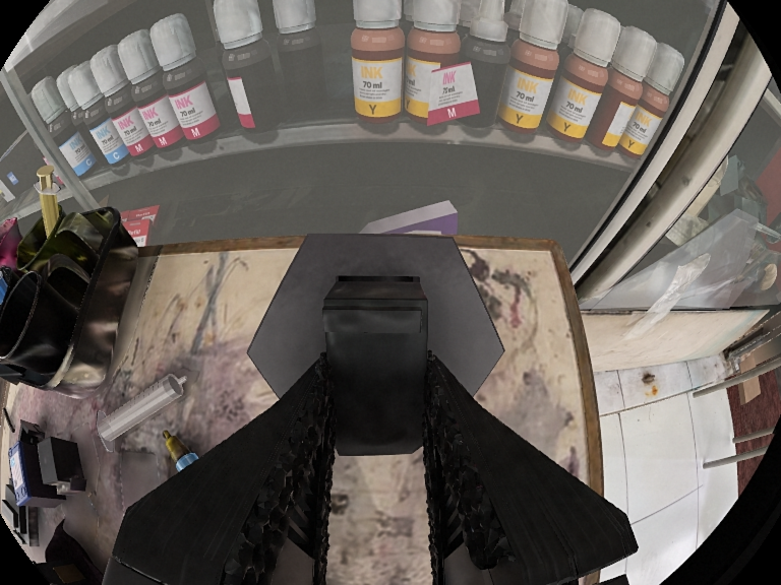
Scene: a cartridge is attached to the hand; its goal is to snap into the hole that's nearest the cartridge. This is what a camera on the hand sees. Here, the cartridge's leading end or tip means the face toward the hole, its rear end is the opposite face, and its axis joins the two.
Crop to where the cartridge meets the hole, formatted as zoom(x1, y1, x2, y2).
zoom(230, 220, 500, 490)
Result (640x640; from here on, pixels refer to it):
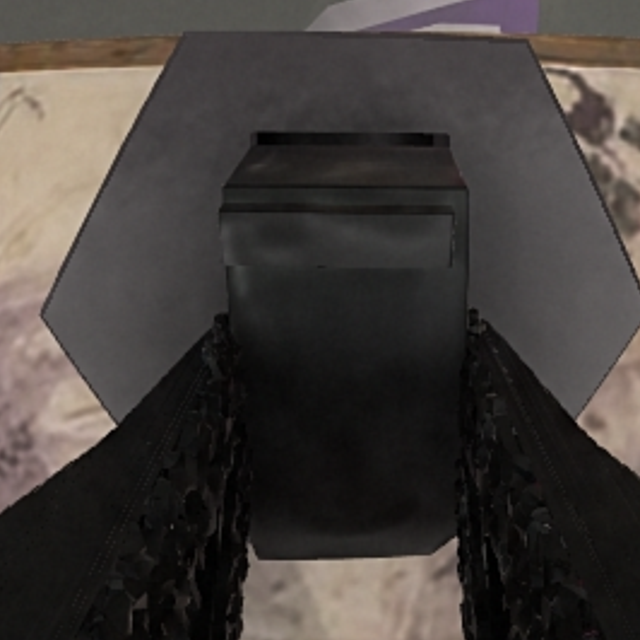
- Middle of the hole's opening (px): [353, 322]
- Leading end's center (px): [355, 332]
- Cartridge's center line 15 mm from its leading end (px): [353, 385]
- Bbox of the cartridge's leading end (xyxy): [249, 145, 451, 479]
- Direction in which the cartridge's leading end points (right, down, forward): [-0.01, -0.26, 0.97]
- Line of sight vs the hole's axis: 22 degrees
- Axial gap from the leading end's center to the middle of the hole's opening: 4.1 mm
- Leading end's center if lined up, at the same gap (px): [355, 332]
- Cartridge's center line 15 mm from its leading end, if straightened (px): [364, 377]
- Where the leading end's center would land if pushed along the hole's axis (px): [354, 322]
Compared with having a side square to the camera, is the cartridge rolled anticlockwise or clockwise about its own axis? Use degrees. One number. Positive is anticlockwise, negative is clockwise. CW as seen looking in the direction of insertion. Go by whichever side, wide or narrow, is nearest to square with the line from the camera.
+2
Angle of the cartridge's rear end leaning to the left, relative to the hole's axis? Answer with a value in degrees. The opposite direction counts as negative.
+6
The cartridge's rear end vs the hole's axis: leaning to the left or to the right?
Left
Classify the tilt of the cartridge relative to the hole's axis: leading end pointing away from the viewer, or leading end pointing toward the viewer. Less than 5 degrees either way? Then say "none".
none
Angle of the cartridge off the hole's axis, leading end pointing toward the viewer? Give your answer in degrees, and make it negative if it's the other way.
+4
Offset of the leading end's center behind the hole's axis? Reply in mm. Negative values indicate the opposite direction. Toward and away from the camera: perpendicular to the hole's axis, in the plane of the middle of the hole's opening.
+0.1
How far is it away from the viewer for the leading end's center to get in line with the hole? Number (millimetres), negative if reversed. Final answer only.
-0.1
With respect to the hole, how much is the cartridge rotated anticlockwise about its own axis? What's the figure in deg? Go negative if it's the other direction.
+1
